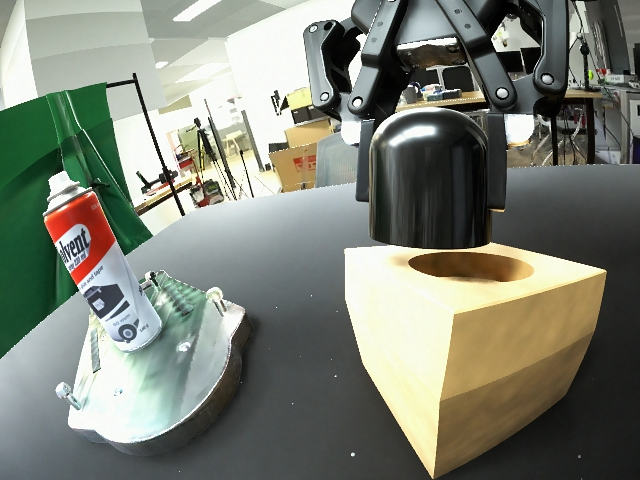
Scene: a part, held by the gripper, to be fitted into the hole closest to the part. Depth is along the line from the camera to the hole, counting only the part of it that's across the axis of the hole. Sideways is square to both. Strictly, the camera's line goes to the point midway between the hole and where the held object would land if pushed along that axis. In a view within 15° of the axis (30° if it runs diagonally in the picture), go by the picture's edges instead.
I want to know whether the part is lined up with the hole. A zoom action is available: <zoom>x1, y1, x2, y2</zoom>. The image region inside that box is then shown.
<zoom>280, 20, 600, 340</zoom>
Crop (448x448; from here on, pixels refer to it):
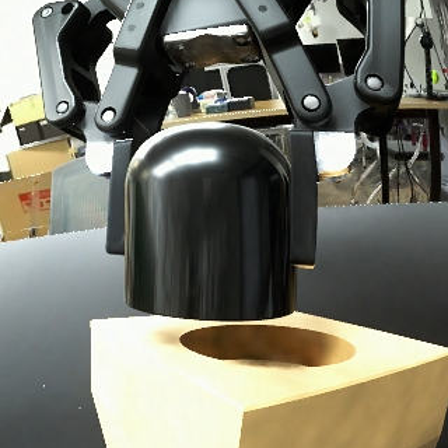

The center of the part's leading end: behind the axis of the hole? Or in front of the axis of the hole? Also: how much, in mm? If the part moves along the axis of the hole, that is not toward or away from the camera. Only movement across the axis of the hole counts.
1 mm behind

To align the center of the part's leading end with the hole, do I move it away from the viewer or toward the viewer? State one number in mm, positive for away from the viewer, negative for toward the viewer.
-1

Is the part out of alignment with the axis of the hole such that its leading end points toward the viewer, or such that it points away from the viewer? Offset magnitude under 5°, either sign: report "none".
none

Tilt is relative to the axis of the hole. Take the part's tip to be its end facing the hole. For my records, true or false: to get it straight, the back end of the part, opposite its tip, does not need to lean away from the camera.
False

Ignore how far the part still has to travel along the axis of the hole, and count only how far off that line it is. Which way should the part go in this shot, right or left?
It should go right.

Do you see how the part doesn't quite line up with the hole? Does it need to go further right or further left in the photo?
It needs to go further right.

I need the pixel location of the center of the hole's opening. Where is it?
(268, 341)

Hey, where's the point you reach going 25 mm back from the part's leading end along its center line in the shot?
(211, 219)

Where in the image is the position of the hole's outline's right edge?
(353, 345)

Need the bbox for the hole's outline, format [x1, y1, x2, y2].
[179, 324, 356, 367]

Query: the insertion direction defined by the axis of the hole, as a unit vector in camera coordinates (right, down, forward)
[0.02, 0.99, 0.15]

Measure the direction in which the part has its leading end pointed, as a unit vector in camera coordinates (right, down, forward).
[0.02, 0.98, 0.19]

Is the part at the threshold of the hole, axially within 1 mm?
No

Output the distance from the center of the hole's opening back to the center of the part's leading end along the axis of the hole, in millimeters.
11

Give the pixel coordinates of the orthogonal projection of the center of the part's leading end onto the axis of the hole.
(270, 305)

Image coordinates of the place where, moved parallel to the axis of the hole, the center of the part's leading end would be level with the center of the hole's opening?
(208, 337)

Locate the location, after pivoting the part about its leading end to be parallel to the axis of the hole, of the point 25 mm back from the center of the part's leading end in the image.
(210, 219)
